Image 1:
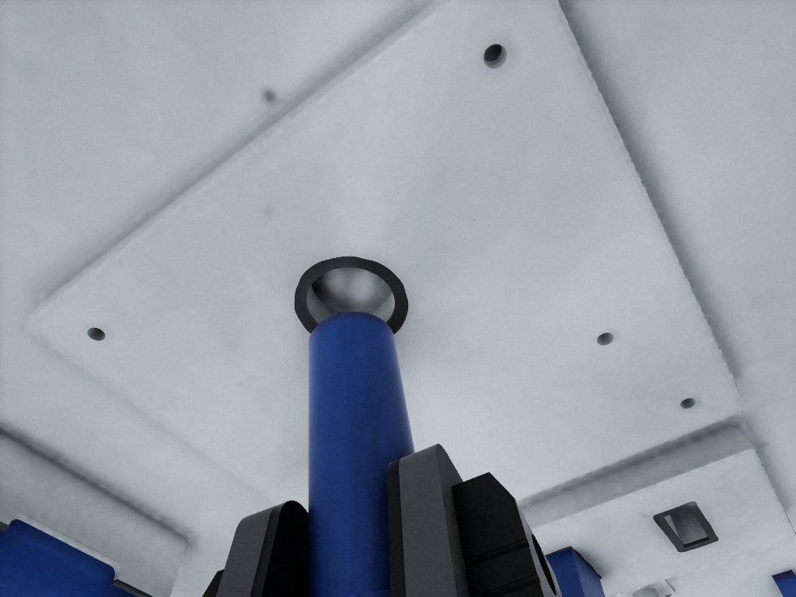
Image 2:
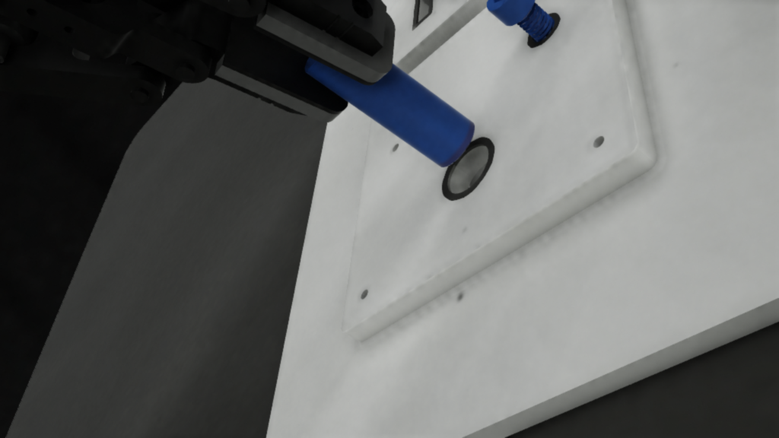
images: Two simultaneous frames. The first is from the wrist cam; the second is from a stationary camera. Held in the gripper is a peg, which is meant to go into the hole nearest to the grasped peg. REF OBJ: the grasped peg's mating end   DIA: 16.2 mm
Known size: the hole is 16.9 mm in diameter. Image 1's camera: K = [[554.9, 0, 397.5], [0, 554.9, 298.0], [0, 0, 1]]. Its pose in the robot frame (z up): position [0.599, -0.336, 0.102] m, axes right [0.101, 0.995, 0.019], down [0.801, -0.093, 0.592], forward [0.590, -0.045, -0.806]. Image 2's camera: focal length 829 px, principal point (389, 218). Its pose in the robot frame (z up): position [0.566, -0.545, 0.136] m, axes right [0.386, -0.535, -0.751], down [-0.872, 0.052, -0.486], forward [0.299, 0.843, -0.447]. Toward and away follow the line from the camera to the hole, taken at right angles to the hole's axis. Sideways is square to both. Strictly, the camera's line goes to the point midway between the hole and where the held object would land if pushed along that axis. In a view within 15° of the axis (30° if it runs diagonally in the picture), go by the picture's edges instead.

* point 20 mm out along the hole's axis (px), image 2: (418, 132)
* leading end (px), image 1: (351, 343)

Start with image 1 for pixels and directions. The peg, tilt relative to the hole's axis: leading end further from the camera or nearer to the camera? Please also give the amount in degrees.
nearer, 1.5°
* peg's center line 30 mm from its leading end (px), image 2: (377, 87)

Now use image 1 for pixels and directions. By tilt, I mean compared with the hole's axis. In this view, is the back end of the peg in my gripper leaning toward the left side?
No

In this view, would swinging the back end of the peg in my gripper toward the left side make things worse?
No
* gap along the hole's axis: 6.4 mm

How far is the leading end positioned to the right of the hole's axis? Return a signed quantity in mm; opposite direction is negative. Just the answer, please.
0.8
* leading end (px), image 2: (457, 145)
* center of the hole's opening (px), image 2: (467, 168)
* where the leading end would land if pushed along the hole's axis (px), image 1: (353, 321)
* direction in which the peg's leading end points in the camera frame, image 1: [-0.13, -0.62, 0.78]
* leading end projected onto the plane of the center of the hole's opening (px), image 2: (473, 156)
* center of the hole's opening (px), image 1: (350, 304)

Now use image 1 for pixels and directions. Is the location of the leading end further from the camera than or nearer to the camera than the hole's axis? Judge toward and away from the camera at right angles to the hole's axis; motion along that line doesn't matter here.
further

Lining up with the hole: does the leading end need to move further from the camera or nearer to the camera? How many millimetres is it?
nearer, 4.1 mm
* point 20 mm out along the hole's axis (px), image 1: (344, 377)
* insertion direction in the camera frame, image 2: [0.75, 0.49, 0.45]

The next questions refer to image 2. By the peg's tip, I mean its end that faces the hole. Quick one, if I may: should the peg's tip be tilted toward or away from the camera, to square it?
Away
